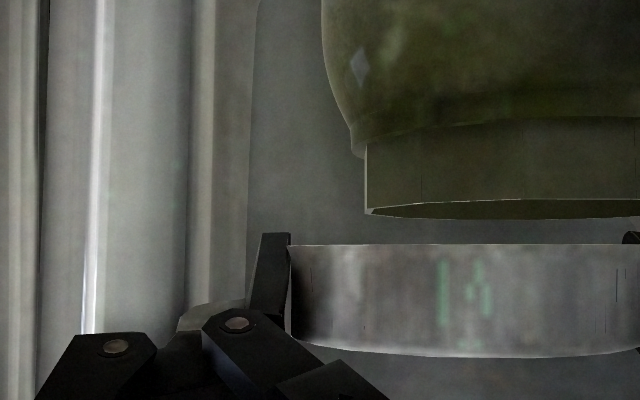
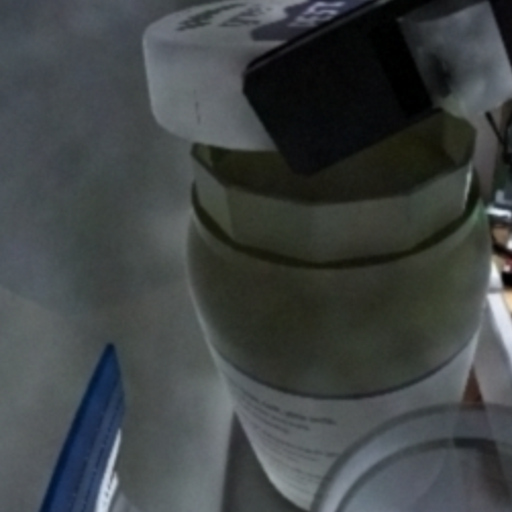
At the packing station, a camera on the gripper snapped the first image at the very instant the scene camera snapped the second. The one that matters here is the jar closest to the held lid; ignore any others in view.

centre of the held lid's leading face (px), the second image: (298, 84)
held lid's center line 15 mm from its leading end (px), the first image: (460, 314)
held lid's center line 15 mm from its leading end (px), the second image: (296, 26)
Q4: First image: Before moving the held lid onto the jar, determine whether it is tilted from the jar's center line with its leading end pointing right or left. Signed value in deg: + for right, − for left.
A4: 0
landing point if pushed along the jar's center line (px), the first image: (459, 214)
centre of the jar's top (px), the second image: (333, 124)
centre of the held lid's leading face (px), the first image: (459, 244)
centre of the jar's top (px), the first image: (527, 213)
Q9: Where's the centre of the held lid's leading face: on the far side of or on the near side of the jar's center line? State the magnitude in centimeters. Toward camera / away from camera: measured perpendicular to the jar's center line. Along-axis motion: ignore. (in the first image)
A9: far side, 0.42 cm
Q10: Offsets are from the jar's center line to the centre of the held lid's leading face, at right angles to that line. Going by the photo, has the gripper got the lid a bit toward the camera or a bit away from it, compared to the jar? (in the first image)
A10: A bit away from the camera, 4.2 mm.
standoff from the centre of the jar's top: 0.64 cm
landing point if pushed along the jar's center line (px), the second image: (300, 107)
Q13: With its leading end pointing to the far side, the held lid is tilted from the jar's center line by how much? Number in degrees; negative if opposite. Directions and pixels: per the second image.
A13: 0
